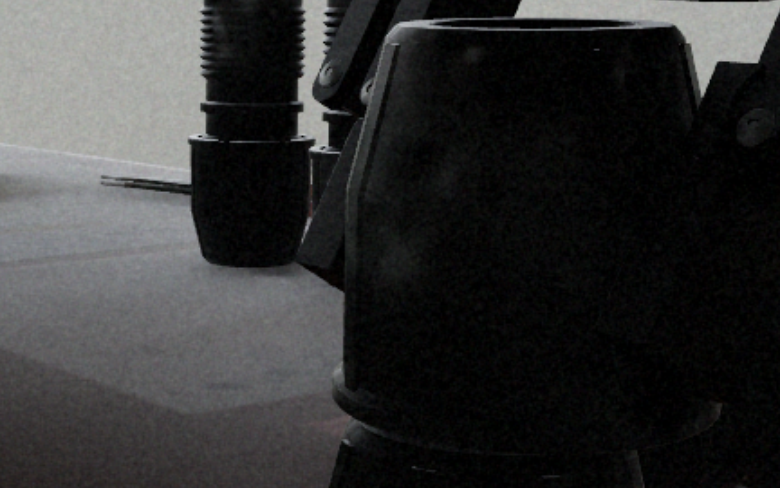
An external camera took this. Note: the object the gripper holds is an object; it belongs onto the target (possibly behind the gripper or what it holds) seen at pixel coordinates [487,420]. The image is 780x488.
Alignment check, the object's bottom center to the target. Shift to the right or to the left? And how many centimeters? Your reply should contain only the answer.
Left, 0.39 cm

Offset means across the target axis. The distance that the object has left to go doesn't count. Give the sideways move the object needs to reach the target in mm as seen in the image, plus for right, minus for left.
-3.9 mm

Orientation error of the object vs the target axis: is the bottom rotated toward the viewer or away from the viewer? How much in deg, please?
Away, 2°

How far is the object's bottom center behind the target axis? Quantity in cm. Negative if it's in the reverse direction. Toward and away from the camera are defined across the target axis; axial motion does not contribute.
0.41

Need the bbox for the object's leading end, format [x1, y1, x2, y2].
[332, 353, 719, 456]

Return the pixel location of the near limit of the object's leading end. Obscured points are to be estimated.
[521, 455]

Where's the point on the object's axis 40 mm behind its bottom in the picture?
[531, 74]

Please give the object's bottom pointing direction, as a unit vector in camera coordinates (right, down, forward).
[0.01, 0.98, 0.18]

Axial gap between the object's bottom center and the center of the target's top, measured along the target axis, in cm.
0.19 cm

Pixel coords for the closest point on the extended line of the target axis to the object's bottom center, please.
[488, 405]

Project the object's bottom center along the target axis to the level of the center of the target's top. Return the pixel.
[520, 413]
